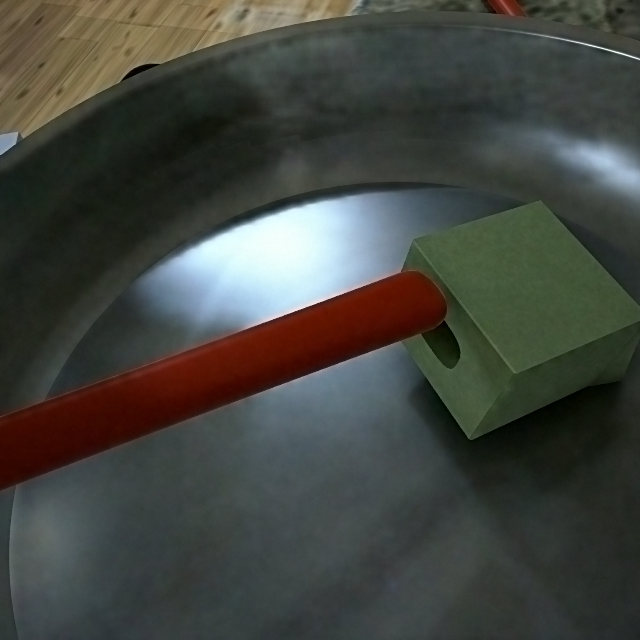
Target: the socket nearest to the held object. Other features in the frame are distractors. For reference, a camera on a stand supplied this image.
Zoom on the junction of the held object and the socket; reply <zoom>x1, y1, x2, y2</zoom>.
<zoom>250, 150, 540, 440</zoom>
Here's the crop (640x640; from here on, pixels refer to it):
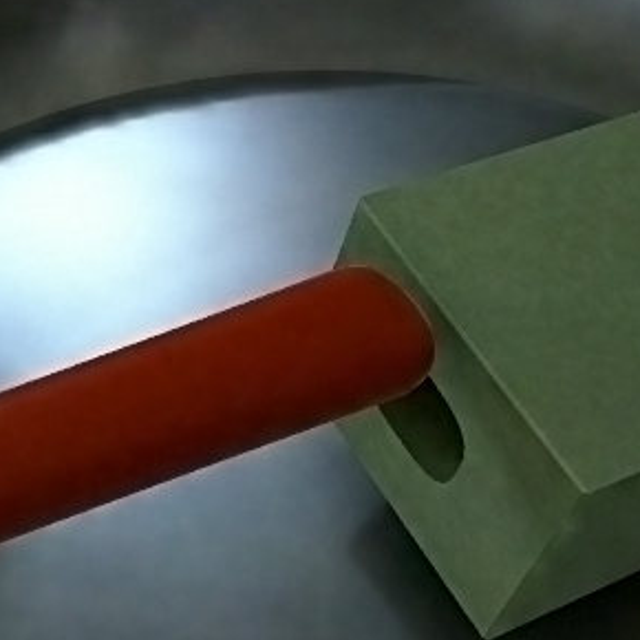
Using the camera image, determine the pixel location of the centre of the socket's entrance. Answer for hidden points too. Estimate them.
[411, 404]
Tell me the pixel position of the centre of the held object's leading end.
[412, 315]
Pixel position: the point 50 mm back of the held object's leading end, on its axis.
[22, 458]
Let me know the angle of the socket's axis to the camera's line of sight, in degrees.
58.2°
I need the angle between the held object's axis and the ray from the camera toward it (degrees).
55.9°
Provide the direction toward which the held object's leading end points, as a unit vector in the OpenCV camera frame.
[0.86, -0.31, 0.42]
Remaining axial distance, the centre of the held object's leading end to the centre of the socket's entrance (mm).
5 mm
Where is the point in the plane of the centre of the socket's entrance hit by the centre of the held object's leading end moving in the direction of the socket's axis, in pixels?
[448, 303]
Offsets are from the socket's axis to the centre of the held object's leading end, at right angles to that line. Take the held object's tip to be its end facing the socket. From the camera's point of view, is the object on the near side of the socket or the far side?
The near side.
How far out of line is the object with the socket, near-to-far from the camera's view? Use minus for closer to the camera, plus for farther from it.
-15 mm
